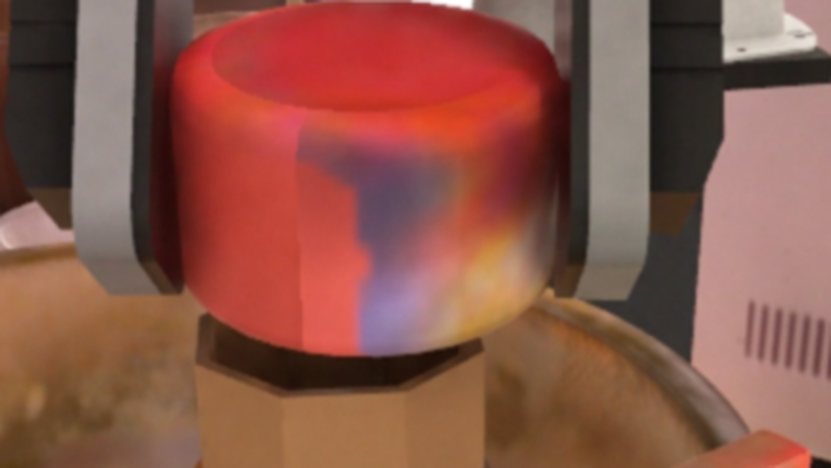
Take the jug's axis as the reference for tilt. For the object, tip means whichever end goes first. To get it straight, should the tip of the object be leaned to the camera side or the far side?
Lean it 6° to the camera side.
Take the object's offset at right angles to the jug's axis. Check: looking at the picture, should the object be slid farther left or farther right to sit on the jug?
Farther left
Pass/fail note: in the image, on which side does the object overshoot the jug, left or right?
Right
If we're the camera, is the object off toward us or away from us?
toward us
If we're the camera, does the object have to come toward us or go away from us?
away from us
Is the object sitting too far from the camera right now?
No
